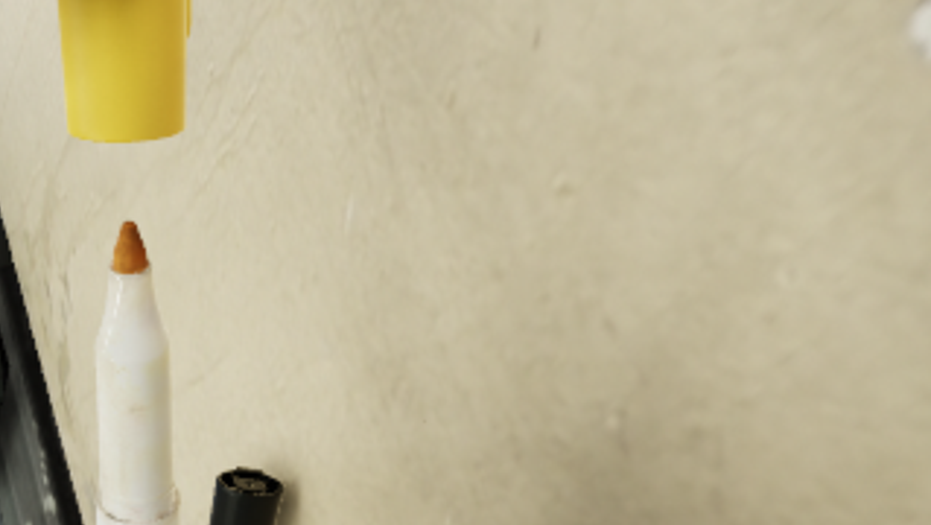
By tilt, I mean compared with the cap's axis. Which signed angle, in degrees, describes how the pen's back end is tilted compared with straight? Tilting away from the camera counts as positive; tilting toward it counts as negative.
+9.6°
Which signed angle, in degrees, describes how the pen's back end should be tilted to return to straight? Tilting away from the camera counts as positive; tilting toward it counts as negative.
-9.6°
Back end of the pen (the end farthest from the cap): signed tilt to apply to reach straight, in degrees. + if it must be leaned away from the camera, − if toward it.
-9.6°
